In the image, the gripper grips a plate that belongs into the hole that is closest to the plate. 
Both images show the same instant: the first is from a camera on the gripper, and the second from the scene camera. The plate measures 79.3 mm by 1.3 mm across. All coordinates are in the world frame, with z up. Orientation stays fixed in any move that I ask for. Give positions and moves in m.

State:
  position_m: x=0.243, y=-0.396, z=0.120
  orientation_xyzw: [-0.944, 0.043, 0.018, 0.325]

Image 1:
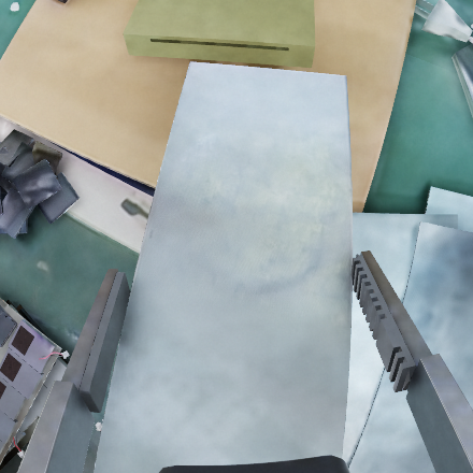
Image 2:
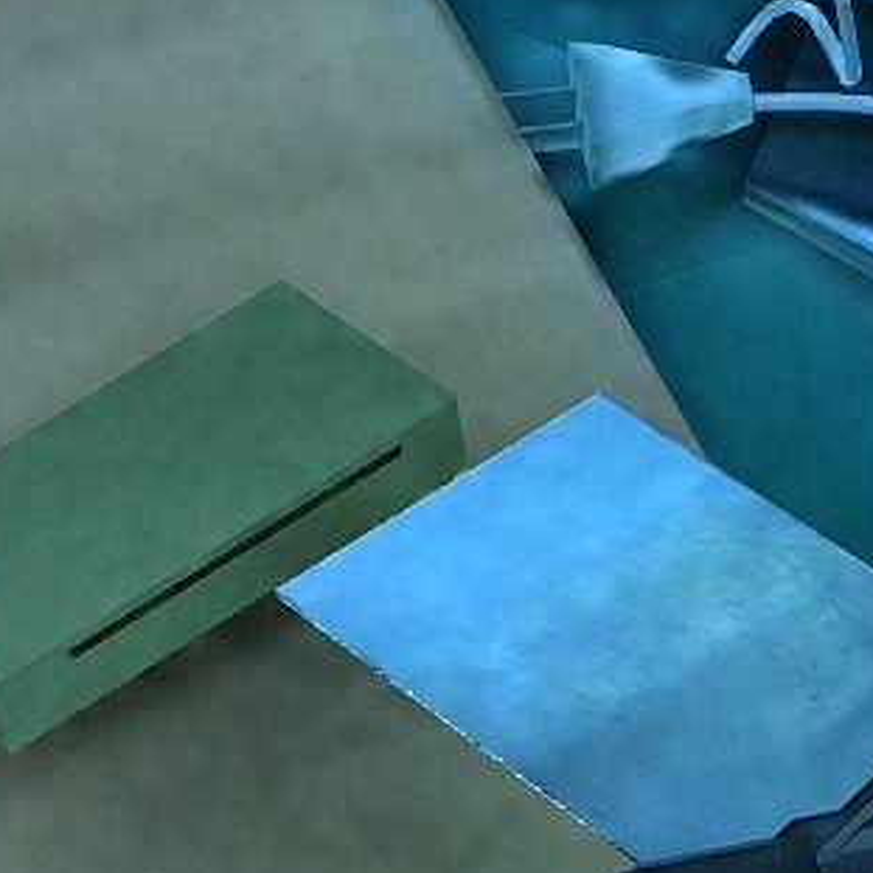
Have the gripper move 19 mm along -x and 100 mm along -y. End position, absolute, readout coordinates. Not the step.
x=0.224, y=-0.496, z=0.120
